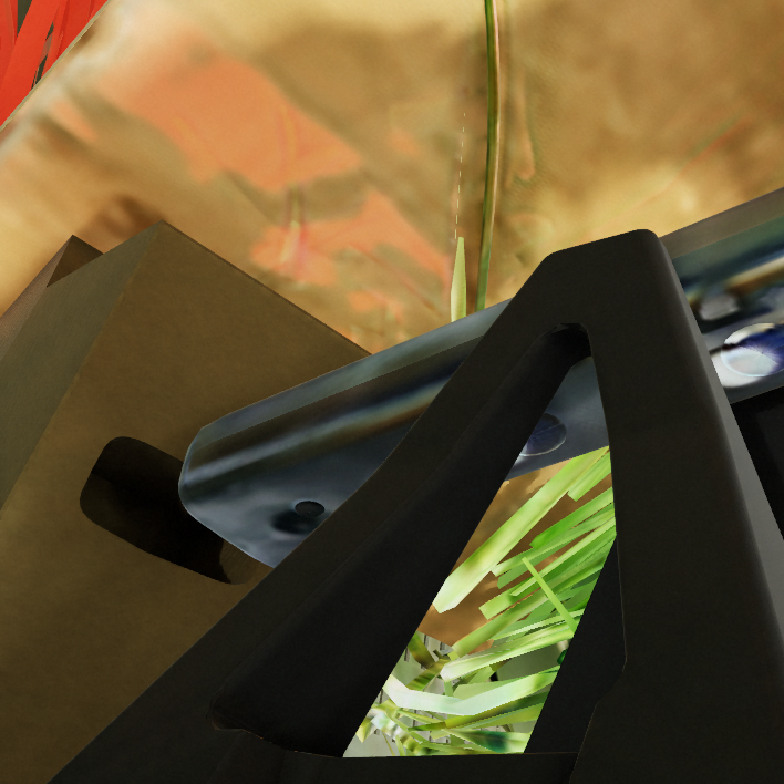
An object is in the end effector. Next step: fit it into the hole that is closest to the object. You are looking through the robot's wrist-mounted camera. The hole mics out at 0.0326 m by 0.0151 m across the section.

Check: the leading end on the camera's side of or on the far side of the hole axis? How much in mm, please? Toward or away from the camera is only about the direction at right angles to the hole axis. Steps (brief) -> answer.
Leading end at [216, 508], hole at [181, 513]
Gap along the axis ≈ 21.6 mm
Pushed straight in, it lands at [149, 521]
Its miss has a component of 33.0 px towards the camera
Scale that way ≈ 6.09 px/mm
Offset = 33.0 / 6.09 = 5.4 mm
Answer: Camera's side, 5.4 mm
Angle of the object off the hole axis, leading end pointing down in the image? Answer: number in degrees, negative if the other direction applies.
4
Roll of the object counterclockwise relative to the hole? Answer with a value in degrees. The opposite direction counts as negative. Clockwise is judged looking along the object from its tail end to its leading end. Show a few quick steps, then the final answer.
Across its leading end, its midline runs from [209, 538] to [223, 480]
Matched to the hole, that would run from [210, 538] to [223, 479]
So it's rolled about 1° clockwise
Answer: -1
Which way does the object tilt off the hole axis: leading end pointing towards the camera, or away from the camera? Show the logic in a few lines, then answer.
If it were straight, the object would be seen about 28° from end-on
It's seen about 54° from end-on
Its tail end leans 54 - 28 = 26° away from the camera, so its leading end points towards the camera
Answer: Towards
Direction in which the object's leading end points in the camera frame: [-0.91, 0.31, 0.27]
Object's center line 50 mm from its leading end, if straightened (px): [433, 467]
